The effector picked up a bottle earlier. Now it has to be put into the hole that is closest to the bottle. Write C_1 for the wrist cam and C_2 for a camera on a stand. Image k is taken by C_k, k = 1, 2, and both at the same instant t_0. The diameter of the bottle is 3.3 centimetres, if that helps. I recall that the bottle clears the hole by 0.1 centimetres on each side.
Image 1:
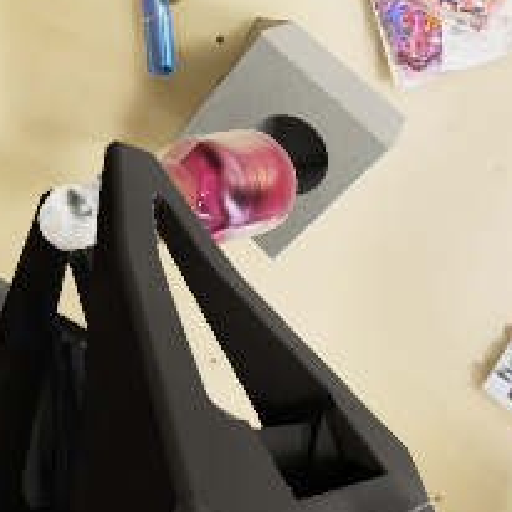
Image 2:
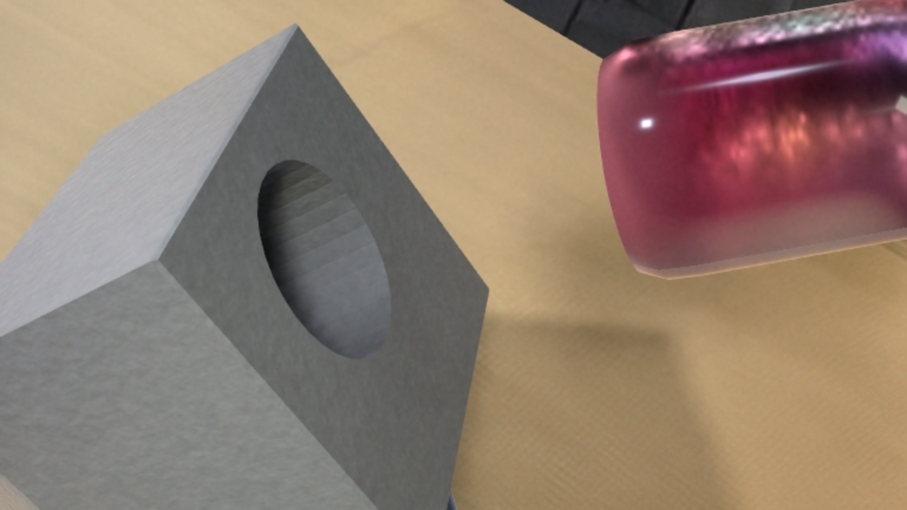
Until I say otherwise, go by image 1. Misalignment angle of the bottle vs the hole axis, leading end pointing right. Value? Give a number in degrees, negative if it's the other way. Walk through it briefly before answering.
Leading end at (255, 178)
50 mm back along its center line: (166, 196)
If it were straight, that would be at (190, 241)
The difference has a component of 27.3 px left
At about 3.41 px/mm, that's 27.3 / 3.41 = 8.0 mm
Its rear end leans asin(8.0 / 50) = 9° that way, so its leading end points right
Final answer: 9

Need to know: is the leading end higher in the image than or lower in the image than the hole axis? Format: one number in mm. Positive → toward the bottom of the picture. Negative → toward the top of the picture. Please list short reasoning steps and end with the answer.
Leading end at (255, 178), hole at (286, 155)
Gap along the axis ≈ 53.5 mm
Pushed straight in, it lands at (299, 136)
Its miss has a component of 20.5 px toward the top of the picture
Scale that way ≈ 2.29 px/mm
Offset = 20.5 / 2.29 = 9.0 mm
Final answer: -9.0

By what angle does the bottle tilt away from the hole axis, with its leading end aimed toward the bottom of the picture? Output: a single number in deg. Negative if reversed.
11
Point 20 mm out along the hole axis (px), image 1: (271, 169)
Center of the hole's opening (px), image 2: (328, 257)
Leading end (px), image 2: (621, 165)
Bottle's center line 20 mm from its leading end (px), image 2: (769, 139)
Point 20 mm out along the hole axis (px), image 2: (429, 211)
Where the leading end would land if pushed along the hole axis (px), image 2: (318, 302)
